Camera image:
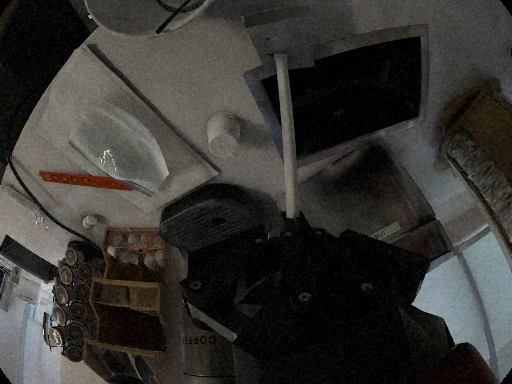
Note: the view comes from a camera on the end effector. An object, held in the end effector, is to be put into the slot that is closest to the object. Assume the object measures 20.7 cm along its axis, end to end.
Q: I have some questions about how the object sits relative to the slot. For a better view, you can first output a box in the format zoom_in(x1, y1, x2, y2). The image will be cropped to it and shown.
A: zoom_in(220, 0, 320, 100)
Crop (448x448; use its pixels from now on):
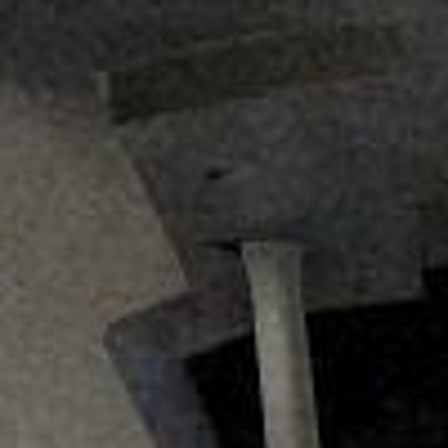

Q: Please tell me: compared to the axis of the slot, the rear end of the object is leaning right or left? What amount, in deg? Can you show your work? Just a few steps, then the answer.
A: Leading end at (270, 242)
30 mm back along its center line: (284, 354)
If it were straight, that would be at (288, 360)
The difference has a component of 3.0 px left
At about 5.16 px/mm, that's 3.0 / 5.16 = 0.6 mm
Its rear end leans asin(0.6 / 30) = 1° that way, so its leading end points right
Answer: left, 1 degree

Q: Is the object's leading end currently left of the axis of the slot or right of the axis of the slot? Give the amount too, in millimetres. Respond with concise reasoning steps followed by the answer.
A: Leading end at (270, 242), slot at (239, 246)
Gap along the axis ≈ 2.3 mm
Pushed straight in, it lands at (269, 233)
Its miss has a component of 31.3 px right
Scale that way ≈ 4.79 px/mm
Offset = 31.3 / 4.79 = 6.5 mm
Answer: right, 6.5 mm

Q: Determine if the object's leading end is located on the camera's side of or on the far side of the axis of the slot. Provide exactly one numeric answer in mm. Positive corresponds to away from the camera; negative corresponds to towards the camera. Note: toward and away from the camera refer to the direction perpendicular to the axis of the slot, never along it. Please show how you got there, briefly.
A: Leading end at (270, 242), slot at (239, 246)
Gap along the axis ≈ 2.3 mm
Pushed straight in, it lands at (269, 233)
Its miss has a component of 9.3 px towards the camera
Scale that way ≈ 2.7 px/mm
Offset = 9.3 / 2.7 = 3.4 mm
Answer: -3.4

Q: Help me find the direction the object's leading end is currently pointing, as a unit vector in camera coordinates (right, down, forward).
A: [-0.04, -1.00, 0.08]

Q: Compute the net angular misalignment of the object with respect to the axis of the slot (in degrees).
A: 4 degrees
